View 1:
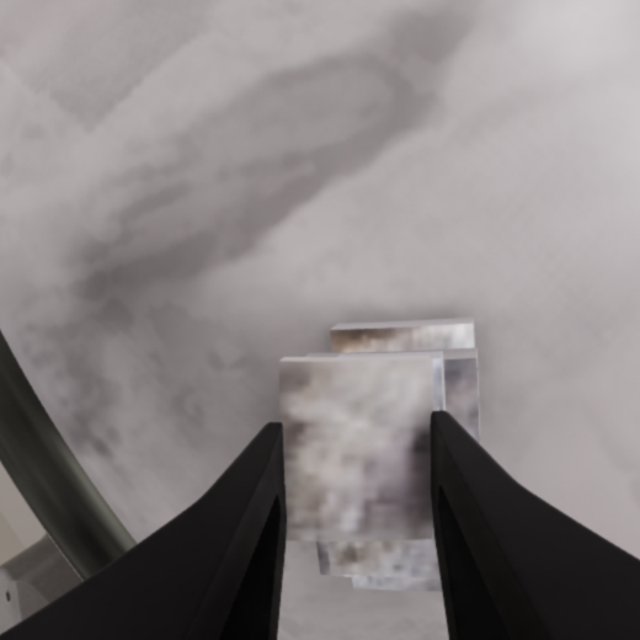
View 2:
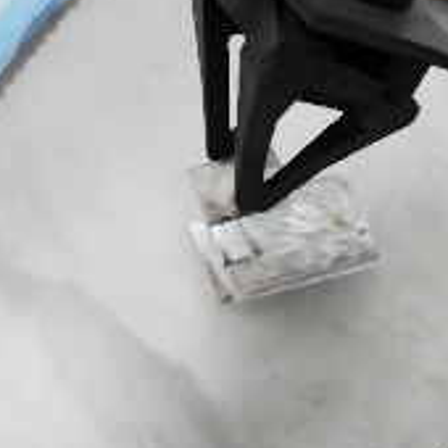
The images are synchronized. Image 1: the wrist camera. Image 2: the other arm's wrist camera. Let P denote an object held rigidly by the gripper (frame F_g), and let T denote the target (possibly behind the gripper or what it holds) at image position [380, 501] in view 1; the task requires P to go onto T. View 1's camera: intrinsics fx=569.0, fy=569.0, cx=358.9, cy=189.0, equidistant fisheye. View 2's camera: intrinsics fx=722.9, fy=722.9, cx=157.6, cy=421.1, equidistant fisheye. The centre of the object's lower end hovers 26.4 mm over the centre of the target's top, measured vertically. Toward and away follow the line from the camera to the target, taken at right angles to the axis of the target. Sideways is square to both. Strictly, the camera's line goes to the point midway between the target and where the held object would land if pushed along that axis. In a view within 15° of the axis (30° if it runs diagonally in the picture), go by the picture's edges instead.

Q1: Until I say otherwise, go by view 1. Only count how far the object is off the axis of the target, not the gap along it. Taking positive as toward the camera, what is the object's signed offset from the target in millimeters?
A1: +26.2 mm
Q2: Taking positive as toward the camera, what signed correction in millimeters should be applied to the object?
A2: -26.2 mm
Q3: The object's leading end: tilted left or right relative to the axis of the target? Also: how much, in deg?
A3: 8° left
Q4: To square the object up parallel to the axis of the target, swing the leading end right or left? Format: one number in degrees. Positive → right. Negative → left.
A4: 8
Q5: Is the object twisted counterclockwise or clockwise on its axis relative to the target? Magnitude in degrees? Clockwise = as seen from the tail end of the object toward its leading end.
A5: 3° clockwise
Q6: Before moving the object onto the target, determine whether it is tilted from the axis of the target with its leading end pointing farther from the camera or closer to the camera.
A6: Farther
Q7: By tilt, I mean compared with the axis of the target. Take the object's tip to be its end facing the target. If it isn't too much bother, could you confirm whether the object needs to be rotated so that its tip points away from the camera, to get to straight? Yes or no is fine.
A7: No
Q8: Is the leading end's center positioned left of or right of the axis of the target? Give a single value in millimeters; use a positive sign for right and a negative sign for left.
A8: -10.6
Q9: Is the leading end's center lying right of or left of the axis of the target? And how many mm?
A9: 10.6 mm left
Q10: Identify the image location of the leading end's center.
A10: (357, 444)
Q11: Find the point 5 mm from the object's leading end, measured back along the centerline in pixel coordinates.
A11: (357, 450)
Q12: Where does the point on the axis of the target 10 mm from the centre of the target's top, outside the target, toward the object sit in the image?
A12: (373, 519)
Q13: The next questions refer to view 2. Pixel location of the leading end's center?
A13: (242, 191)
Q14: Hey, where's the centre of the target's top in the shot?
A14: (295, 215)
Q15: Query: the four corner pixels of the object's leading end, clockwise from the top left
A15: (190, 182), (272, 158), (296, 202), (208, 228)
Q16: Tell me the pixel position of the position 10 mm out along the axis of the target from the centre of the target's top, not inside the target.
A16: (298, 202)
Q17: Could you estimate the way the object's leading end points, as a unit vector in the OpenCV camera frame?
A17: [0.22, 0.47, 0.86]
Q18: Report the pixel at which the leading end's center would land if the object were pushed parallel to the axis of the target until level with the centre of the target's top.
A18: (237, 225)
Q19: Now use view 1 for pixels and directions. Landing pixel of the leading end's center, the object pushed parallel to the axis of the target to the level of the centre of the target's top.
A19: (379, 405)
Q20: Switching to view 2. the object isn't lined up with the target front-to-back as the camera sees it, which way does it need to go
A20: back, away from the camera
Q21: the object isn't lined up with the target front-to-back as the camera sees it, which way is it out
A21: forward, toward the camera
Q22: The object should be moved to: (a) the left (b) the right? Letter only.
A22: b
